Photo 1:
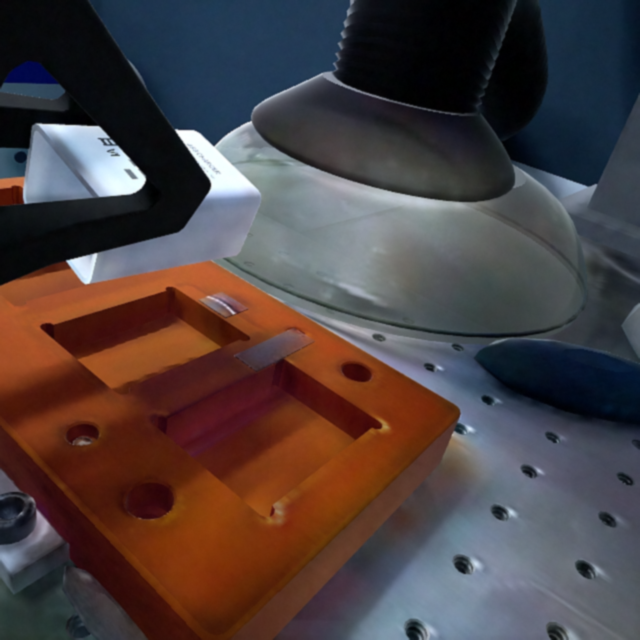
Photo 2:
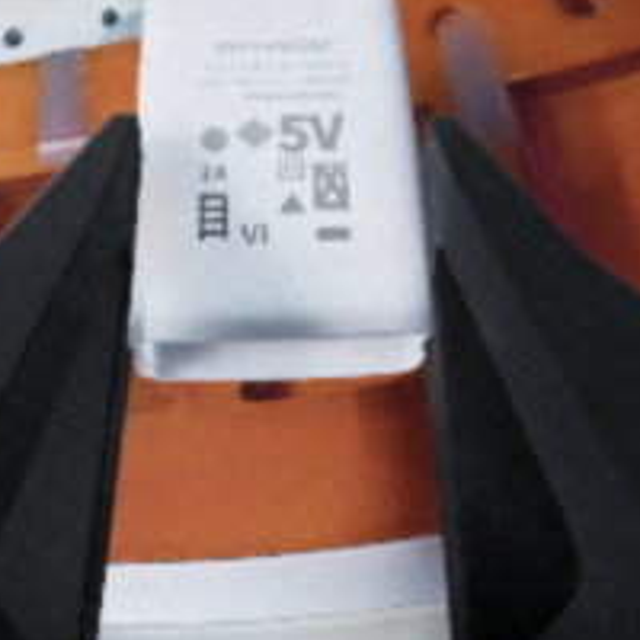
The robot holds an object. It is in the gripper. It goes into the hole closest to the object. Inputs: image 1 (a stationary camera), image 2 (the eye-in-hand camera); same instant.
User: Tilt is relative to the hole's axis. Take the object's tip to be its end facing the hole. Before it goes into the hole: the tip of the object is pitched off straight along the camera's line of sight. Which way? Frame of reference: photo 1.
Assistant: Away from the lens
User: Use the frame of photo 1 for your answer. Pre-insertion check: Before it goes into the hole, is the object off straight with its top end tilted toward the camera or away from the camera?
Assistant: Its top end is tilted 11.3° toward the camera.
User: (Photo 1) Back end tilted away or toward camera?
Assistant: toward
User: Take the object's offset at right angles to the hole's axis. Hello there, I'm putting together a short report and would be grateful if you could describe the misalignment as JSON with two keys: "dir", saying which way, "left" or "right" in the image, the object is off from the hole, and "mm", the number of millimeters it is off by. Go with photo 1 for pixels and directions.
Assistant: {"dir": "left", "mm": 4.8}
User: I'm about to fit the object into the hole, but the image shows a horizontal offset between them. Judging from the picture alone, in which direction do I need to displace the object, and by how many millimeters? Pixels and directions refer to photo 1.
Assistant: Right, 4.8 mm.
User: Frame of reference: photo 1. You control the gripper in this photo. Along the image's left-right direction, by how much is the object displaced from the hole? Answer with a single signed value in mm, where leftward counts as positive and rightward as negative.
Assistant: +4.8 mm
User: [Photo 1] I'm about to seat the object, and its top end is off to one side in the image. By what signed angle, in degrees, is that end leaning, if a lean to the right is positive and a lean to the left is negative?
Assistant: 9.8°
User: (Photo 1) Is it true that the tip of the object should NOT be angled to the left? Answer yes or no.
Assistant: yes
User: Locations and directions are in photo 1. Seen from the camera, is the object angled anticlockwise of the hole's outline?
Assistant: No
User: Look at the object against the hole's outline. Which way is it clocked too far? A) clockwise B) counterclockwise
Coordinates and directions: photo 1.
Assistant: A
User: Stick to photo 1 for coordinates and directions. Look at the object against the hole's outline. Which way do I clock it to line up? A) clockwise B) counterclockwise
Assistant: B
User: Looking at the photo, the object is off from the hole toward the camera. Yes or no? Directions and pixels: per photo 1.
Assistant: No
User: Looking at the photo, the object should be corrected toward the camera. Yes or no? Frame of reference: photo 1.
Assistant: Yes
